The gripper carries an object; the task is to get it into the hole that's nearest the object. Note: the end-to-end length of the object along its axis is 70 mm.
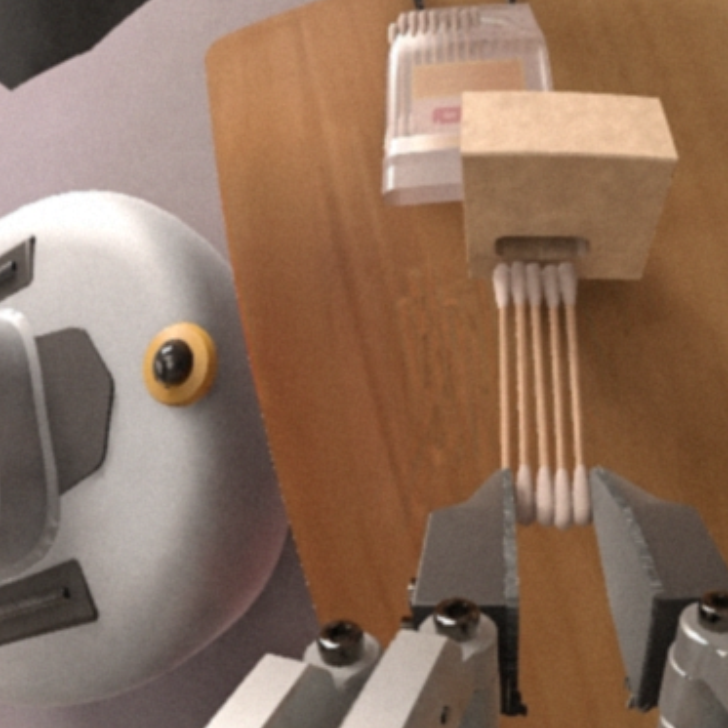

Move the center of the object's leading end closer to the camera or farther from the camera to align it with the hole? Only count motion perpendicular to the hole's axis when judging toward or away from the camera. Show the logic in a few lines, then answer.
Leading end at [535, 263], hole at [542, 248]
Gap along the axis ≈ 1.0 mm
Pushed straight in, it lands at [535, 260]
Its miss has a component of 12.2 px farther from the camera
Scale that way ≈ 2.46 px/mm
Offset = 12.2 / 2.46 = 5.0 mm
Final answer: Closer
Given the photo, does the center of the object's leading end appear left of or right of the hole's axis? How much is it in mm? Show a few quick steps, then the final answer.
Leading end at [535, 263], hole at [542, 248]
Gap along the axis ≈ 1.0 mm
Pushed straight in, it lands at [535, 260]
Its miss has a component of 8.0 px left
Scale that way ≈ 3.92 px/mm
Offset = 8.0 / 3.92 = 2.0 mm
Final answer: Left, 2.0 mm
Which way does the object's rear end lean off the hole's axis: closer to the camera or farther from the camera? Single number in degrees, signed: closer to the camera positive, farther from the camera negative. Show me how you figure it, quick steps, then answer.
Leading end at [535, 263]
50 mm back along its center line: [543, 442]
If it were straight, that would be at [545, 441]
The difference has a component of 1.3 px farther from the camera
At about 1.71 px/mm, that's 1.3 / 1.71 = 0.8 mm
Its rear end leans asin(0.8 / 50) = 1° that way, so its leading end points closer to the camera
Final answer: -1
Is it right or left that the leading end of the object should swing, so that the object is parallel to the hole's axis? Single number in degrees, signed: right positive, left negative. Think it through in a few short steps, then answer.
Leading end at [535, 263]
50 mm back along its center line: [543, 442]
If it were straight, that would be at [545, 441]
The difference has a component of 2.3 px left
At about 4.51 px/mm, that's 2.3 / 4.51 = 0.5 mm
Its rear end leans asin(0.5 / 50) = 1° that way, so its leading end points right
Final answer: -1
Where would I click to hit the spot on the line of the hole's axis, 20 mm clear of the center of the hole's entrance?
[546, 312]
